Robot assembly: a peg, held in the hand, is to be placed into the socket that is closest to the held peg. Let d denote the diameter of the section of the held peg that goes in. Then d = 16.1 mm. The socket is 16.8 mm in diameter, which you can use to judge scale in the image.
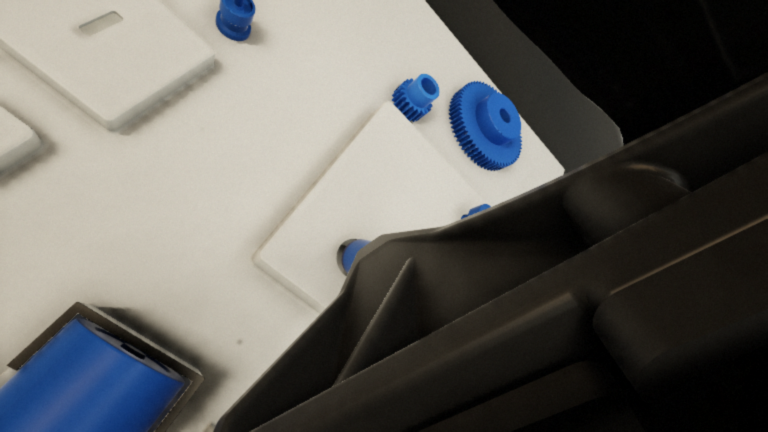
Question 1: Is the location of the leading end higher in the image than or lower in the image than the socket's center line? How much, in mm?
lower, 0.4 mm

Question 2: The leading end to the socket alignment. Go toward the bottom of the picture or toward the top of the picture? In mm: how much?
up, 0.4 mm
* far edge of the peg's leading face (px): (376, 253)

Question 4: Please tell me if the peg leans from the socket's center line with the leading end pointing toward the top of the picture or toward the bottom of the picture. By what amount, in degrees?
up, 14 degrees

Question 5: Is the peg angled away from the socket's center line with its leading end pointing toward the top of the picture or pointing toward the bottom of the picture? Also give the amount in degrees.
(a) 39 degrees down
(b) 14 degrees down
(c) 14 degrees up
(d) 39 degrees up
c
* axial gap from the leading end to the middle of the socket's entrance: 3.2 mm
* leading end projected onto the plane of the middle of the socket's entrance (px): (355, 259)
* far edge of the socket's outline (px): (371, 253)
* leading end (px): (359, 258)
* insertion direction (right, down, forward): [-0.53, 0.25, 0.81]

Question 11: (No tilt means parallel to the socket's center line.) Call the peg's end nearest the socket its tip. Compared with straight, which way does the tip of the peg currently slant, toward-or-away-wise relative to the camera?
Away from the camera

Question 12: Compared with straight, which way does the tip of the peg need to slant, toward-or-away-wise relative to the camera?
Toward the camera
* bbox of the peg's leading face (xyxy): [341, 238, 376, 277]
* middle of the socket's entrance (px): (355, 258)
